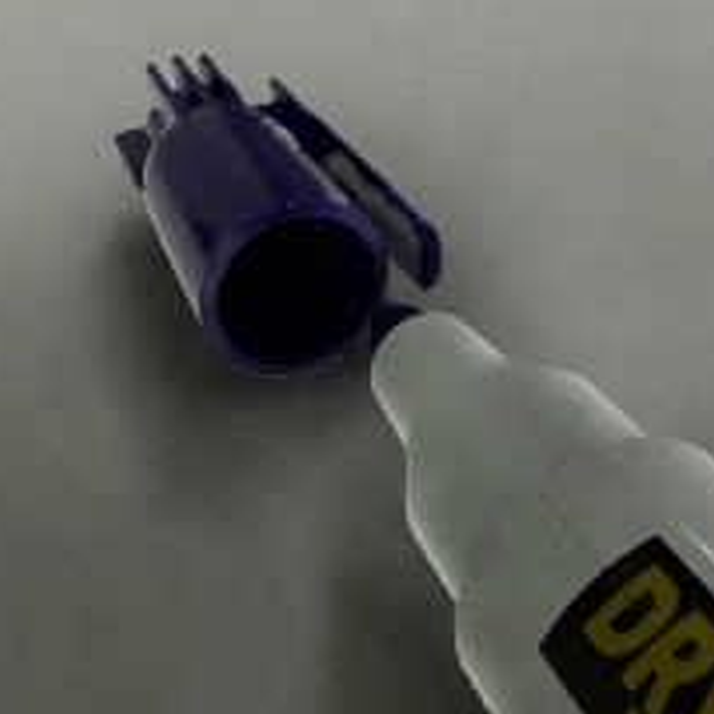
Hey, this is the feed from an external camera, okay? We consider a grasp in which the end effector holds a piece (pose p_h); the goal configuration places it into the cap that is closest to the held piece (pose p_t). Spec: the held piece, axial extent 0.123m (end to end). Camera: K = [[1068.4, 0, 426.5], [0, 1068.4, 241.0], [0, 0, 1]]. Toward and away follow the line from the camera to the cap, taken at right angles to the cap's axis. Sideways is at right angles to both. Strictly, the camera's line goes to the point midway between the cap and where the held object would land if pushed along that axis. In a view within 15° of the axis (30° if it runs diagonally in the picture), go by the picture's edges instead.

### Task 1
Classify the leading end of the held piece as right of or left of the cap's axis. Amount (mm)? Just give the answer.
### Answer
Right, 4.0 mm

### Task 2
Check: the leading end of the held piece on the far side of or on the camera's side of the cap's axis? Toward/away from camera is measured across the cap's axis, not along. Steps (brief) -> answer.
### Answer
Leading end at (381, 312), cap at (298, 292)
Gap along the axis ≈ 11.2 mm
Pushed straight in, it lands at (326, 242)
Its miss has a component of 25.1 px towards the camera
Scale that way ≈ 10.73 px/mm
Offset = 25.1 / 10.73 = 2.3 mm
=> Camera's side

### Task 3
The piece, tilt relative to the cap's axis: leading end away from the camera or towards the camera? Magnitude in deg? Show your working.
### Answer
If it were straight, the piece would be seen about 38° from end-on
It's seen about 34° from end-on
Its tail end leans 38 - 34 = 4° towards the camera, so its leading end points away from the camera
=> Away, 4 degrees
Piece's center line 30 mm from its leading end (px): (619, 599)
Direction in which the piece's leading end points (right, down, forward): [-0.39, -0.38, 0.84]
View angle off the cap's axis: 34 degrees
